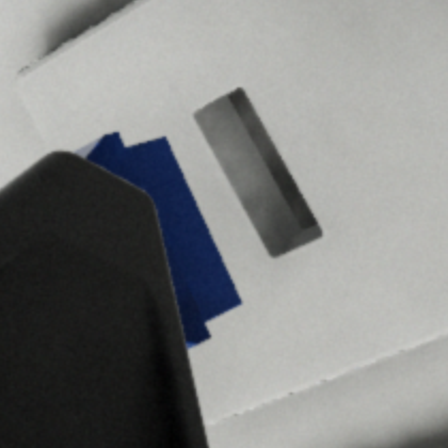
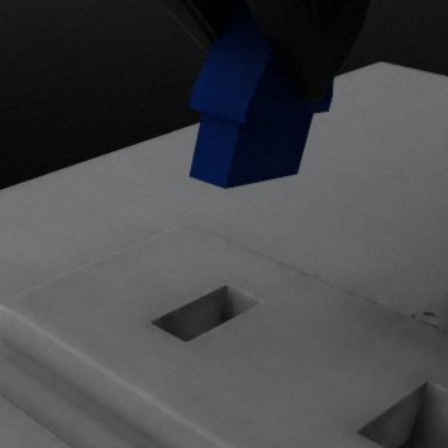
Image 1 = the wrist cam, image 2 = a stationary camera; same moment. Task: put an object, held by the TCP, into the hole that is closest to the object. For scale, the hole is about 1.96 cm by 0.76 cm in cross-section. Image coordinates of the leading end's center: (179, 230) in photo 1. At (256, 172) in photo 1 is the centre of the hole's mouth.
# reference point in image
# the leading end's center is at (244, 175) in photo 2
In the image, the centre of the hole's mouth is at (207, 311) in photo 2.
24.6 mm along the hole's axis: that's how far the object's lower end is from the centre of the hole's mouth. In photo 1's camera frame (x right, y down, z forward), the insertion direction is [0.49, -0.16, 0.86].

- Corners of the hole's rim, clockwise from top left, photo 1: (190, 112), (240, 85), (324, 235), (271, 259)
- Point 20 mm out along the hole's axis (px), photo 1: (183, 226)
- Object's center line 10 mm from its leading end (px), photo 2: (260, 106)
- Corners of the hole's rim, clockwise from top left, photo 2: (149, 322), (226, 284), (263, 301), (186, 342)
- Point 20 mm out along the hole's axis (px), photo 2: (226, 199)
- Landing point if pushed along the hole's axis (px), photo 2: (219, 316)
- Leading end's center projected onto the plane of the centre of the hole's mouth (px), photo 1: (270, 162)
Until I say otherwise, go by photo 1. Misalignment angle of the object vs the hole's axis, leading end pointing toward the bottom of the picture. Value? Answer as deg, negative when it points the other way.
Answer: 6
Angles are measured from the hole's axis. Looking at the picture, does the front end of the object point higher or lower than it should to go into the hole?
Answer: lower
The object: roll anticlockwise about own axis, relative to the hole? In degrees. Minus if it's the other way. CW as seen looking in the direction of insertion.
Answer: 0
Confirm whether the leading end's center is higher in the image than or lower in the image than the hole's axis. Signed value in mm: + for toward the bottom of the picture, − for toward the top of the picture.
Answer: -1
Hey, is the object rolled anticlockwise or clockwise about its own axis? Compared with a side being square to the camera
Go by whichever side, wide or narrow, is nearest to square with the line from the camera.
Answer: Anticlockwise
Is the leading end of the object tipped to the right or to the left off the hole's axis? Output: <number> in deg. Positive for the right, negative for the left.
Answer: 6
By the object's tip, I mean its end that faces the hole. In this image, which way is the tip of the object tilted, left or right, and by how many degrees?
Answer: Right, 6 degrees
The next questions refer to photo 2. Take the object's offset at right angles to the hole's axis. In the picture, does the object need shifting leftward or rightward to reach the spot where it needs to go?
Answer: It needs shifting leftward.
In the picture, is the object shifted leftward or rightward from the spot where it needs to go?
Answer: It's shifted rightward.
